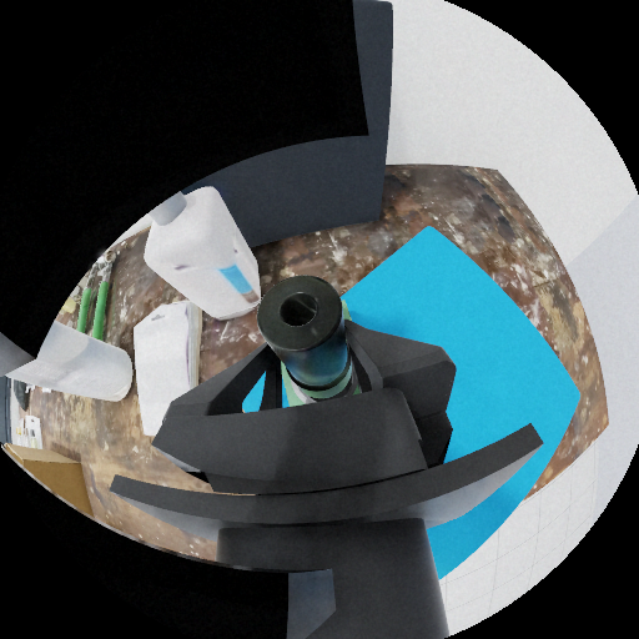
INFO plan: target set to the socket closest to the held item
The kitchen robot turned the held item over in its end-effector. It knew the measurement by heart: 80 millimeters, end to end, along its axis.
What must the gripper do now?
Swing the held item's rear end 2° right and 10° down in the image, pivoting on its leading end. Move the held item 2 mm down in the image. Then guide it straight in.
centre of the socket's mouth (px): (324,373)
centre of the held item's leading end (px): (321,368)
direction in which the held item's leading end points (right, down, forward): [0.13, 0.51, 0.85]
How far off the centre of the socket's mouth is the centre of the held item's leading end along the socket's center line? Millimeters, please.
Unclear when looking along the axis: about 3 to 23 mm. A look from the side would help.
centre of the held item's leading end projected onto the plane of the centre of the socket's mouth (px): (323,371)
